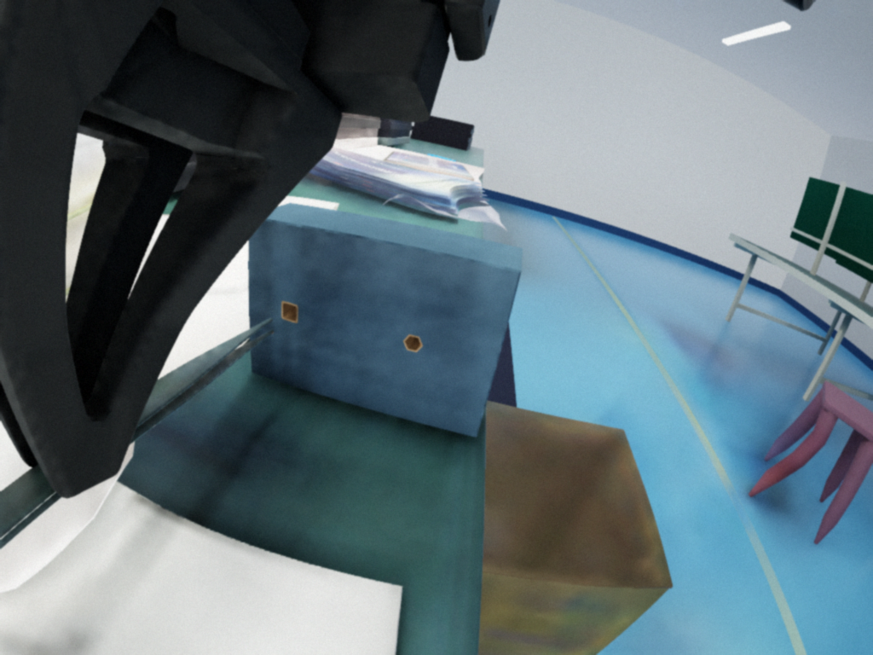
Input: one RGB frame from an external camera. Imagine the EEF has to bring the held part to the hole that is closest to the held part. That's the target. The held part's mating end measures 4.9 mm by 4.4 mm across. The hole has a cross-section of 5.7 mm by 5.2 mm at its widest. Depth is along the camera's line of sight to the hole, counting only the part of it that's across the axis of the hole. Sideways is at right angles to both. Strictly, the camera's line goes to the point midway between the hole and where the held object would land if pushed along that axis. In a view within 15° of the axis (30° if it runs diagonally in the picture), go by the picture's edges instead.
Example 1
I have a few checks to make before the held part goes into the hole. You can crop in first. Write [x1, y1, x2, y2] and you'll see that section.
[200, 260, 320, 380]
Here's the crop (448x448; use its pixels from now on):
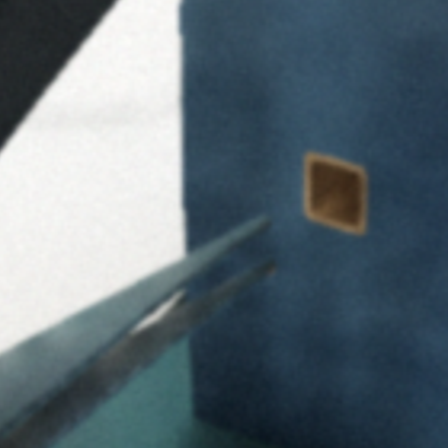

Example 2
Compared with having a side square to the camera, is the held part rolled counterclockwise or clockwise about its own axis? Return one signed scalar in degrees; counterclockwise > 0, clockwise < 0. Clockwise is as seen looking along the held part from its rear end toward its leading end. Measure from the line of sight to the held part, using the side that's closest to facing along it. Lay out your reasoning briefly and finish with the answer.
Across its leading end, its midline runs from [267, 215] to [272, 269]
Square to the camera, that would run from [255, 217] to [284, 267]
So it's rolled about 31° clockwise
Final answer: -31

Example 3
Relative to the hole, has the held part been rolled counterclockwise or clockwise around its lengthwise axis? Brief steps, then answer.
Across its leading end, its midline runs from [267, 215] to [272, 269]
Matched to the hole, that would run from [270, 215] to [268, 268]
So it's rolled about 9° counterclockwise
Final answer: Counterclockwise

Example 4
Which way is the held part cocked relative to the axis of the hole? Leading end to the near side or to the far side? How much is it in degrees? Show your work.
Leading end at [269, 242]
30 mm back along its center line: [52, 379]
If it were straight, that would be at [56, 414]
The difference has a component of 17.5 px to the near side
At about 8.91 px/mm, that's 17.5 / 8.91 = 2.0 mm
Its rear end leans asin(2.0 / 30) = 4° that way, so its leading end points to the far side
Final answer: Far side, 4°

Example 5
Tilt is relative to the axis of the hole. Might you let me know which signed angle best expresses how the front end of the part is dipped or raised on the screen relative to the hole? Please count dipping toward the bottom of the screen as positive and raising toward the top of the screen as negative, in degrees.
+4°

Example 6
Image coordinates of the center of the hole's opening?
[335, 193]

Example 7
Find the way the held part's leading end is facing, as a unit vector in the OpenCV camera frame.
[0.19, -0.32, 0.93]

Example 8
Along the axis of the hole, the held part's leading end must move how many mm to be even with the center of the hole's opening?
10.7 mm

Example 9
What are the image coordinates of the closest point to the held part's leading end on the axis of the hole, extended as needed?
[273, 241]

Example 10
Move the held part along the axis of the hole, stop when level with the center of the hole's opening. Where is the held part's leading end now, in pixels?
[331, 194]

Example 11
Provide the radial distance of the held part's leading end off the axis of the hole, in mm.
0.5 mm
